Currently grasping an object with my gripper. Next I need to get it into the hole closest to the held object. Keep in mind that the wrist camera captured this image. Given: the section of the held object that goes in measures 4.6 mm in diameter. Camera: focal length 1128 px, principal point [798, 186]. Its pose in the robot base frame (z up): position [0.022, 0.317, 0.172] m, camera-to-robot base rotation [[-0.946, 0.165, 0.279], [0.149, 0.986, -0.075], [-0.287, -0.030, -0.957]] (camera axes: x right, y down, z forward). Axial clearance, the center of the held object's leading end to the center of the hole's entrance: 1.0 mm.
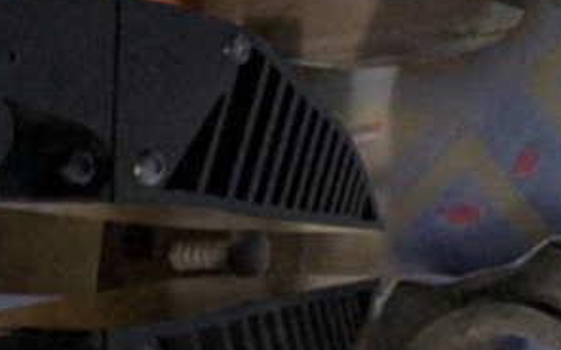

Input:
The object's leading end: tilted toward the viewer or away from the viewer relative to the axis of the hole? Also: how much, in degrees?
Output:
toward, 5°

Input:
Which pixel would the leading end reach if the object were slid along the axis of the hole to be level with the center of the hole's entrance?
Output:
[164, 255]

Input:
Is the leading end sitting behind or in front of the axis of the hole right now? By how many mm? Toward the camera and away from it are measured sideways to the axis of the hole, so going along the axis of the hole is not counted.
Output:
behind, 5 mm

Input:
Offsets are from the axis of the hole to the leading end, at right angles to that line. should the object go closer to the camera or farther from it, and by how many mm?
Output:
closer to the camera, 5 mm

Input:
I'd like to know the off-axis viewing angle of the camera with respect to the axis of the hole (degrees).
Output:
43°

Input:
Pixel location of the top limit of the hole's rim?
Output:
[140, 222]

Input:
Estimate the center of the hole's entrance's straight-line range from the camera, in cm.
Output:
20.2 cm

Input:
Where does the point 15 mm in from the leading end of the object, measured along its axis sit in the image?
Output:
[253, 252]

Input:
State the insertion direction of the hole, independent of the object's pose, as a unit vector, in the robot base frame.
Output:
[0.99, -0.16, 0.00]

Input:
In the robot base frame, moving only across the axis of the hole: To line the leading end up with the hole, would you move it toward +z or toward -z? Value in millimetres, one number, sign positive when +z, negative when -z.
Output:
5

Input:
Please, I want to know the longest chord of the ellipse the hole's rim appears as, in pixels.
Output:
41 px

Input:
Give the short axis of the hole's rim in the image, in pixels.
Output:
34 px

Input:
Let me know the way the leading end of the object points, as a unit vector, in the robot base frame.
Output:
[0.99, -0.11, 0.10]

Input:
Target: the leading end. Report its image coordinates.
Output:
[169, 256]

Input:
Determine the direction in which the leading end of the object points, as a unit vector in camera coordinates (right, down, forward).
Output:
[-0.98, 0.05, 0.19]

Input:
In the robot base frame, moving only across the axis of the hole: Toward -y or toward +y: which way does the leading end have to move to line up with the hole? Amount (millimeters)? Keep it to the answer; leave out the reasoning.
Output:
-y, 2 mm

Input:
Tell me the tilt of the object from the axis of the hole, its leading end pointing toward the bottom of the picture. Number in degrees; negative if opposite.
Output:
3

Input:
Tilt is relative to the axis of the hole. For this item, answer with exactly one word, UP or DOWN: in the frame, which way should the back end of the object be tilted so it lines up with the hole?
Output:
DOWN

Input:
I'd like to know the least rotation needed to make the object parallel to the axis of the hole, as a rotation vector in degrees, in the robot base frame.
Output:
[1, 5, -3]

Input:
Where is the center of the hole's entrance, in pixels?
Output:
[139, 242]
